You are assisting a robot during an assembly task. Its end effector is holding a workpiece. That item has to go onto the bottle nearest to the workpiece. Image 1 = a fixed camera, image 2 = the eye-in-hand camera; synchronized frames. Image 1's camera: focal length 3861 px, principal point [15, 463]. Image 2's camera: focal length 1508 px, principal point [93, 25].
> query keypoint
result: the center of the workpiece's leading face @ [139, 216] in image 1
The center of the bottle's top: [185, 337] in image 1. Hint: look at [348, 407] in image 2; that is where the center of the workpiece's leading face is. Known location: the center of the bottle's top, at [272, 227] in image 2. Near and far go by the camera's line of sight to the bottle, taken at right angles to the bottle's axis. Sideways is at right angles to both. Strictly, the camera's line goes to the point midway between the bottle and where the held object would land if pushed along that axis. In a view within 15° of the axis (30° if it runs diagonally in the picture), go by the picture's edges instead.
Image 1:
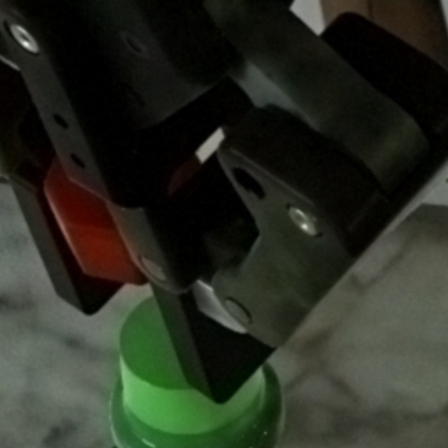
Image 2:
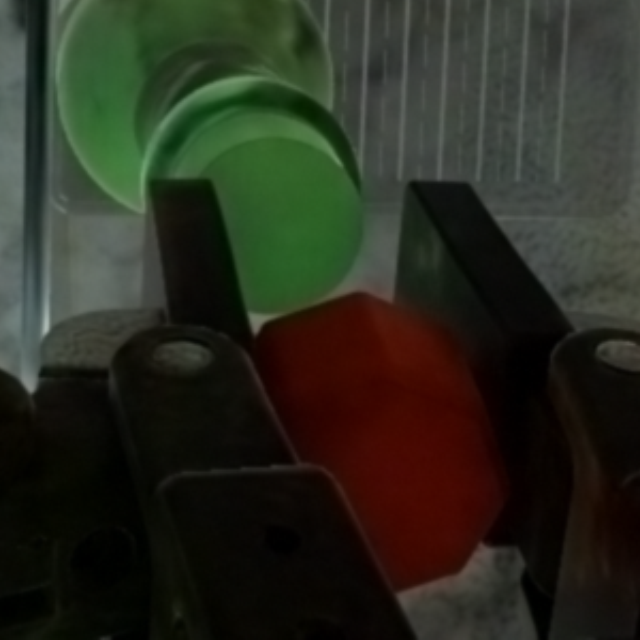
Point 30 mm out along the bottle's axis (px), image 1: [167, 214]
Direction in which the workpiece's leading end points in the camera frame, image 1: [0.26, 0.48, 0.84]
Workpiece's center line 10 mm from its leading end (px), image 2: [370, 471]
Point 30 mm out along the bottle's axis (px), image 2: [320, 312]
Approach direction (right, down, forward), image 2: [-0.04, -0.15, 0.99]
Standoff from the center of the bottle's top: 37.0 mm
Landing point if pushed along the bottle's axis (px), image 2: [284, 283]
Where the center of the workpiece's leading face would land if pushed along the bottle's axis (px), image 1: [164, 368]
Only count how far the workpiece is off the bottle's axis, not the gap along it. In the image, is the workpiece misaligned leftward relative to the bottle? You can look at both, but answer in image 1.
Yes
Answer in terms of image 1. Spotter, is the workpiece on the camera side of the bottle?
Yes
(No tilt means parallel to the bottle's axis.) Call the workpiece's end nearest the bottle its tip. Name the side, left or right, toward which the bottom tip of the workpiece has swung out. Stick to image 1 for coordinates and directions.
right
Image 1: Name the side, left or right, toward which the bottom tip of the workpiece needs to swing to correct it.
left
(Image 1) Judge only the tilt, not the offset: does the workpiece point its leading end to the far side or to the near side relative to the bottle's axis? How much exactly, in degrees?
Far side, 7°
